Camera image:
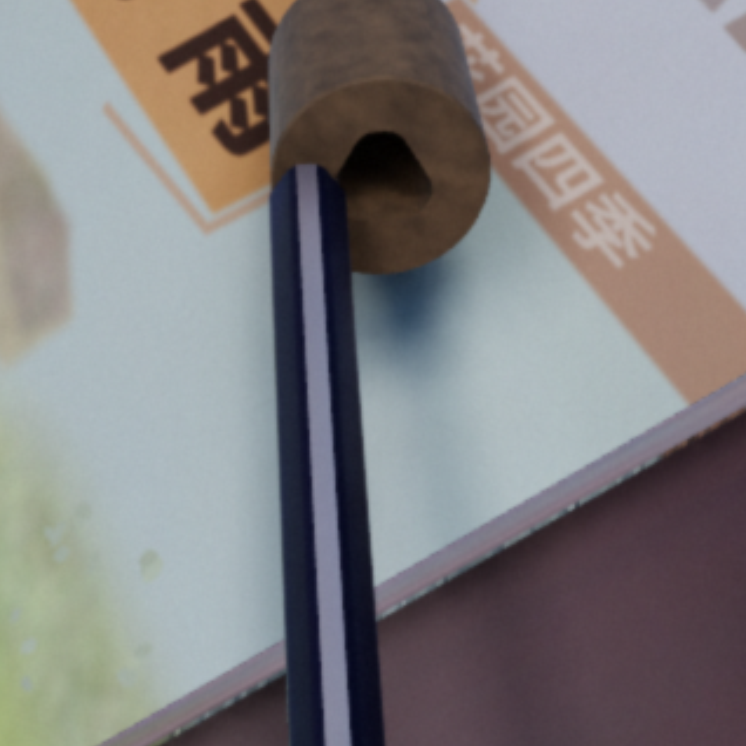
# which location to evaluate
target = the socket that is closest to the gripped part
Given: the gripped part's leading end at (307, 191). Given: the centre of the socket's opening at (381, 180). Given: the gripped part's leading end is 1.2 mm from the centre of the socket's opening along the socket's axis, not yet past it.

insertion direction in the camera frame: [-0.02, -0.59, 0.81]
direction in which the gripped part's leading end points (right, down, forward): [-0.04, -0.82, 0.57]
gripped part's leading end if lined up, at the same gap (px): (381, 186)
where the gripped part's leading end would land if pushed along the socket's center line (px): (306, 185)
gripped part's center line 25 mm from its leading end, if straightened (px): (314, 339)

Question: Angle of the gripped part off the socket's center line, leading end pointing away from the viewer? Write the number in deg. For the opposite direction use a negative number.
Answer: -19.0

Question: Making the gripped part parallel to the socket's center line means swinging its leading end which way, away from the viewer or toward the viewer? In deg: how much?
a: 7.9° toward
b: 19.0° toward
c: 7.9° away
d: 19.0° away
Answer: d

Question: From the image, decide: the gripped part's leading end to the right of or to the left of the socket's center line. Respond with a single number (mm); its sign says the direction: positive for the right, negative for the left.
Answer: -7

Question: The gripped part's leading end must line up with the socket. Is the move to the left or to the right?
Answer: right
